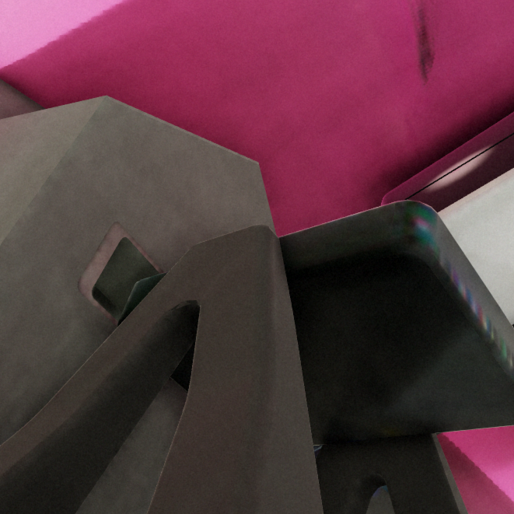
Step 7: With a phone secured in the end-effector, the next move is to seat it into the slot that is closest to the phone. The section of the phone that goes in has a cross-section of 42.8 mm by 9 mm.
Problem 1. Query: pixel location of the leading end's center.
[195, 373]
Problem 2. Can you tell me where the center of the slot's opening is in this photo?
[178, 337]
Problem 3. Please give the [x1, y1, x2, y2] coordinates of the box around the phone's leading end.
[108, 285, 264, 451]
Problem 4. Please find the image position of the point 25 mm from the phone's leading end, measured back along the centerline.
[312, 350]
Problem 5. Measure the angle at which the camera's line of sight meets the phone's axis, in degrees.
49°
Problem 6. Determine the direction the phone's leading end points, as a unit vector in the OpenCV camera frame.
[-0.81, 0.27, 0.53]
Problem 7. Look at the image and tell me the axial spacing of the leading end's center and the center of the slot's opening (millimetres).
9 mm
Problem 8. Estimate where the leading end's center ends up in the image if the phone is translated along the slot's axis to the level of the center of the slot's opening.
[158, 370]
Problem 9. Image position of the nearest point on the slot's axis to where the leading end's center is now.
[215, 338]
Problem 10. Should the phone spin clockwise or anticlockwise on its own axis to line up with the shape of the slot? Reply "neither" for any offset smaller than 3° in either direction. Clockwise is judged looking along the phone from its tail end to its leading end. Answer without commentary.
neither
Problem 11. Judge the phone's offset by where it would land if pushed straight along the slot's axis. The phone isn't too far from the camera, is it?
No, it isn't.
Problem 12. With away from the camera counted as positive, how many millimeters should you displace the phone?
5 mm
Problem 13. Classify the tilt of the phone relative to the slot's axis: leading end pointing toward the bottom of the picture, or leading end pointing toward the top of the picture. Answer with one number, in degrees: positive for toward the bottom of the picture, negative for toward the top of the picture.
11
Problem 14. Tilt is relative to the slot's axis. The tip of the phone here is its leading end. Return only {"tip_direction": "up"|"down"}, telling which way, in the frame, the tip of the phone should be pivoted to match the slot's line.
{"tip_direction": "up"}
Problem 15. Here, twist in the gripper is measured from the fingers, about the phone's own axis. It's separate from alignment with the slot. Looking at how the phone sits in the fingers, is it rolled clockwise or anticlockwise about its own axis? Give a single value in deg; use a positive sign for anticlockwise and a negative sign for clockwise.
-1
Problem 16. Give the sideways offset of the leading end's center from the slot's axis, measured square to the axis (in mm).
8 mm
